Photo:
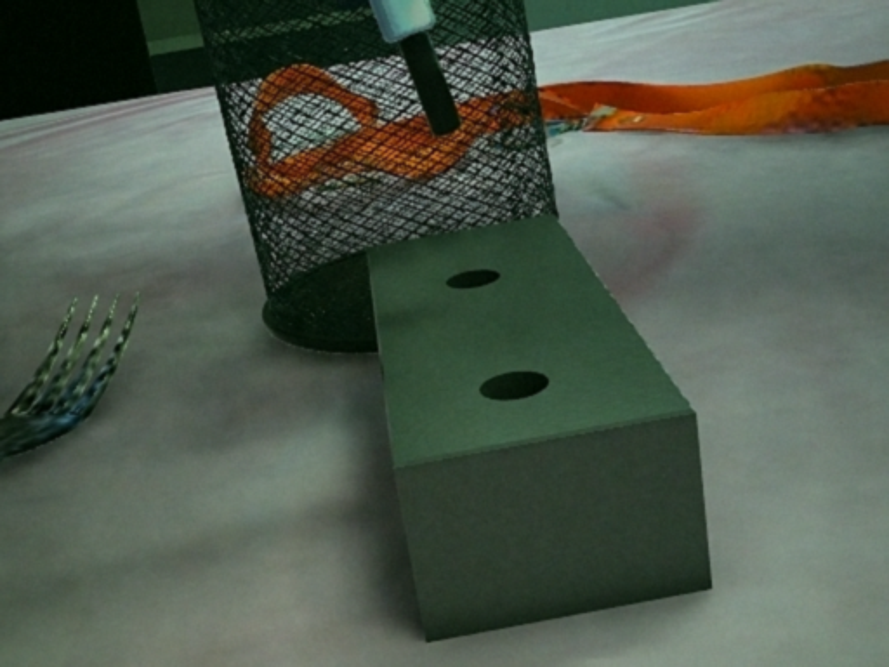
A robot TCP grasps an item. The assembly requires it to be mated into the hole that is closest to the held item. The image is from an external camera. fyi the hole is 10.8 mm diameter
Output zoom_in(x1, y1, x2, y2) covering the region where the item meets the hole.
zoom_in(230, 0, 680, 450)
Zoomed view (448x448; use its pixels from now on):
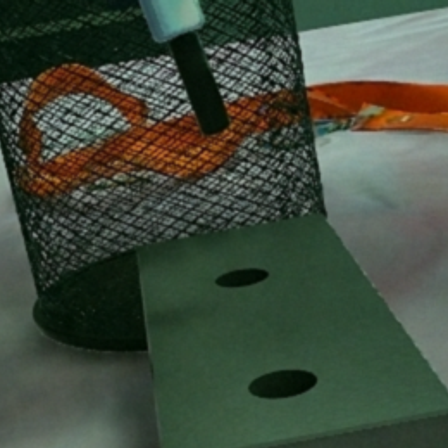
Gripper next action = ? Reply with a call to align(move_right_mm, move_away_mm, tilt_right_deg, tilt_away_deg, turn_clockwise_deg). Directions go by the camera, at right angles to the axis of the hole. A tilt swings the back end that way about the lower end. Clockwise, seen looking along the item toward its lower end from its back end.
align(0.2, 2.5, 12, -7, 0)
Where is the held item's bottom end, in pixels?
[218, 132]
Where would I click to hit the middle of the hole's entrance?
[241, 277]
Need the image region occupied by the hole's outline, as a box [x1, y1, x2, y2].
[214, 268, 269, 287]
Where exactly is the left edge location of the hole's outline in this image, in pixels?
[214, 282]
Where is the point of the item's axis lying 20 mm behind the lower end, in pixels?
[179, 30]
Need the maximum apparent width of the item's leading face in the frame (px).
32 px
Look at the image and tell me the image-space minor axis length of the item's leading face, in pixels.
2 px
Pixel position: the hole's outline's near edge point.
[243, 286]
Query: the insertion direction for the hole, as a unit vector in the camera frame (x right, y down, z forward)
[0.15, 0.92, 0.35]
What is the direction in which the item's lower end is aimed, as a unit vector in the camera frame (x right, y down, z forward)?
[0.36, 0.91, 0.21]
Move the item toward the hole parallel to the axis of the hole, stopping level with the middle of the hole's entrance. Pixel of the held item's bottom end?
[241, 281]
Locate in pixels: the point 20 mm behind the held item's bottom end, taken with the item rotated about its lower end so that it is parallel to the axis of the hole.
[201, 24]
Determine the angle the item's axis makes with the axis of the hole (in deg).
14 deg
